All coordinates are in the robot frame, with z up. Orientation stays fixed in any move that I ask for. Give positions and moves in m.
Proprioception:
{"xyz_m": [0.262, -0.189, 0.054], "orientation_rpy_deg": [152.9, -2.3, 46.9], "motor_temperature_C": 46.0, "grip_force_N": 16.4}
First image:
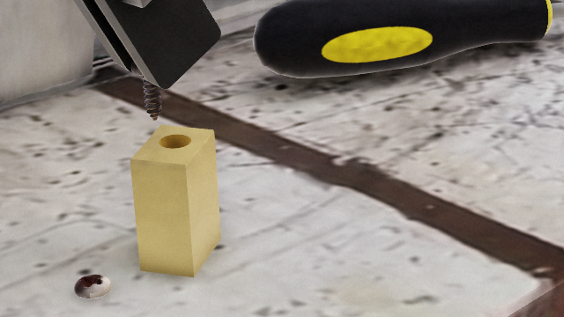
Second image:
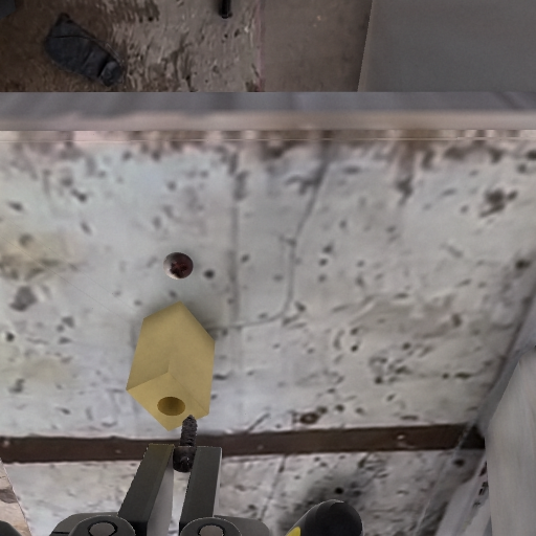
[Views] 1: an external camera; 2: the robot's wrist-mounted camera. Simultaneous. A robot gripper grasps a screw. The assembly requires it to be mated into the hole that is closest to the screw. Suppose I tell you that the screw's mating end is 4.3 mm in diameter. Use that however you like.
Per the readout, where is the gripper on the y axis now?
-0.189
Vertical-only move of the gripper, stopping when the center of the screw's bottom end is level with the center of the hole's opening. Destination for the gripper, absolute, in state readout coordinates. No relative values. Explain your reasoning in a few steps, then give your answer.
Now at [0.262, -0.189, 0.054]
Move by [0.000, 0.000, -0.005]
x: 0.262 + 0.000 = 0.262
y: -0.189 + 0.000 = -0.189
z: 0.054 - 0.005 = 0.049
=> [0.262, -0.189, 0.049]
